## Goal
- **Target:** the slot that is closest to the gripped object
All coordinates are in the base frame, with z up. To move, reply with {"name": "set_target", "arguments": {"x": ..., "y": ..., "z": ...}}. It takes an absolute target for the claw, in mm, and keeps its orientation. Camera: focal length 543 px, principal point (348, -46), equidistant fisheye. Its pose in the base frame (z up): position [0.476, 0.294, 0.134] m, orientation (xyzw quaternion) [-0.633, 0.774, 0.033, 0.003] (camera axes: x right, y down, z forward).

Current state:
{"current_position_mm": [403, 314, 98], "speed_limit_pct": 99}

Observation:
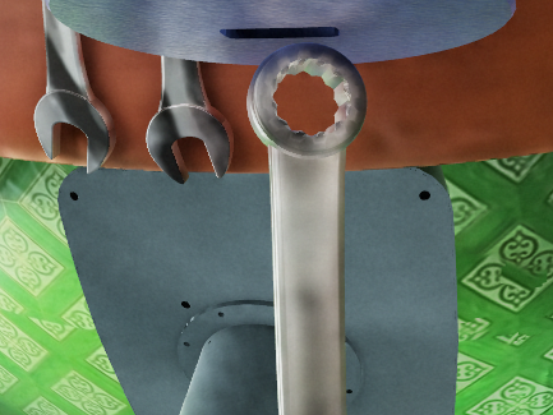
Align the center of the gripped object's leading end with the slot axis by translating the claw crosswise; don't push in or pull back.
{"name": "set_target", "arguments": {"x": 404, "y": 317, "z": 98}}
